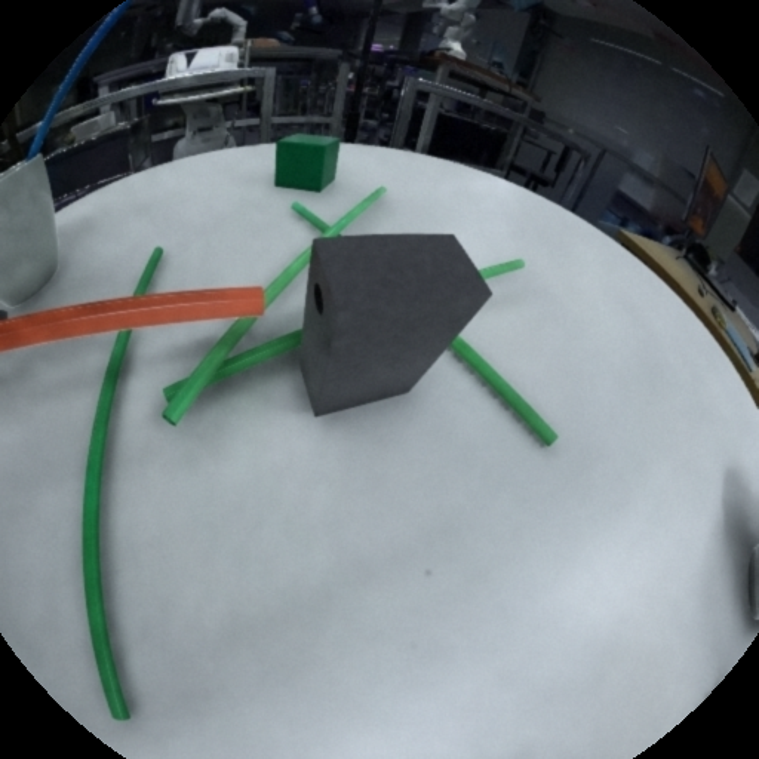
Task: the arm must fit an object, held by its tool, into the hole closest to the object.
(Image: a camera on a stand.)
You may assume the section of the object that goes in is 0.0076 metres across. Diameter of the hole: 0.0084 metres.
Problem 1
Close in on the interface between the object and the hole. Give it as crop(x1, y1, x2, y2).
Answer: crop(140, 180, 370, 410)
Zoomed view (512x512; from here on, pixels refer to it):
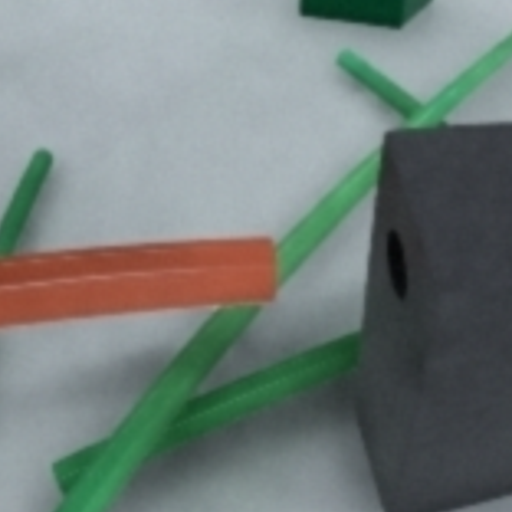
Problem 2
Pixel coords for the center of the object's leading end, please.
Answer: (269, 269)
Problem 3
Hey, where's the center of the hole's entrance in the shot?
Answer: (396, 264)
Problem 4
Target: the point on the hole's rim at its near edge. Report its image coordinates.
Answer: (405, 263)
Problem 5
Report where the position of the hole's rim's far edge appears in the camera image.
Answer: (388, 265)
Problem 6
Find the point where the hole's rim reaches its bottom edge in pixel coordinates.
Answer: (401, 300)
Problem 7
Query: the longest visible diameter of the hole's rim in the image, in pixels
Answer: 73 px
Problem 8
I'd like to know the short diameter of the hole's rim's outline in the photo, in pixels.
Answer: 17 px
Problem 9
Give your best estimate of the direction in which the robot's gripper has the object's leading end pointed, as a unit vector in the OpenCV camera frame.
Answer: [0.83, -0.13, 0.54]
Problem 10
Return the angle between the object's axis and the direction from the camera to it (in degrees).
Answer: 77°
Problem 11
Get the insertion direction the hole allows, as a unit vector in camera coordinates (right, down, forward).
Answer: [0.90, -0.22, 0.37]
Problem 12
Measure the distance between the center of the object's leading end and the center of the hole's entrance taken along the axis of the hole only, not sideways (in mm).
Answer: 14 mm
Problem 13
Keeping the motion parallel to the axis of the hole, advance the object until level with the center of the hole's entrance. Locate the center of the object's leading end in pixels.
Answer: (389, 250)
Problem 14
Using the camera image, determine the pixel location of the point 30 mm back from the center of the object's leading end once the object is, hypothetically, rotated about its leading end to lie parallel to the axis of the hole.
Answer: (21, 325)
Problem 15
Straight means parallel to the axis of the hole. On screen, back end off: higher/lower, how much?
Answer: Higher, 7°
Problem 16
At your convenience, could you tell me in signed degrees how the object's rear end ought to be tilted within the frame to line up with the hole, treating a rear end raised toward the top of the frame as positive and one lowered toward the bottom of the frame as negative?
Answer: -7°
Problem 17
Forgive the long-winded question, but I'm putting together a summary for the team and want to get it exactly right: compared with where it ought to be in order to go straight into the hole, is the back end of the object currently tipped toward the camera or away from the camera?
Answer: Toward
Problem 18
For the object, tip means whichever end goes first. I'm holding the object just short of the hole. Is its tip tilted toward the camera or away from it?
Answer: Away from the camera.
